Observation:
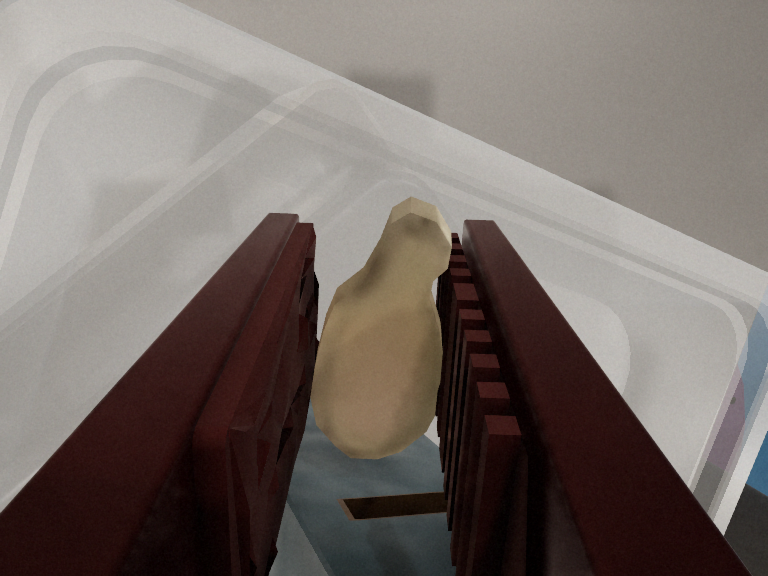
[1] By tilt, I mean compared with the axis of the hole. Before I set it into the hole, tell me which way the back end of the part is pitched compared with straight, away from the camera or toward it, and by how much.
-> Toward the camera by 23°
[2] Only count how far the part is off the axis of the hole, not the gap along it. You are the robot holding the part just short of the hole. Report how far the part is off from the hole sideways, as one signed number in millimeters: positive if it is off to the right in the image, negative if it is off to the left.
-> -7 mm
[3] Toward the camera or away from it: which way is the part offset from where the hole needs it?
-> Toward
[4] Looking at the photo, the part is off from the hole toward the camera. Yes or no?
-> Yes
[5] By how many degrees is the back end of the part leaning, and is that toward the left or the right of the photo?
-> 2°, toward the right.
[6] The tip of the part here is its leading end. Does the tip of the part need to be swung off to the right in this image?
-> Yes.
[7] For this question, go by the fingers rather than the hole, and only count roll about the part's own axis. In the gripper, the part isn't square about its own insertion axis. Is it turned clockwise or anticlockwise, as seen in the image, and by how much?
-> anticlockwise, 5°
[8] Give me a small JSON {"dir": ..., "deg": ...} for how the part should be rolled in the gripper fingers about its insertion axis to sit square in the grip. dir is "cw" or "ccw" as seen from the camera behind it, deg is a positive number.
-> {"dir": "cw", "deg": 5}
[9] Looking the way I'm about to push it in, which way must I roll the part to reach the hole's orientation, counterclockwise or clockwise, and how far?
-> Counterclockwise, 18°.
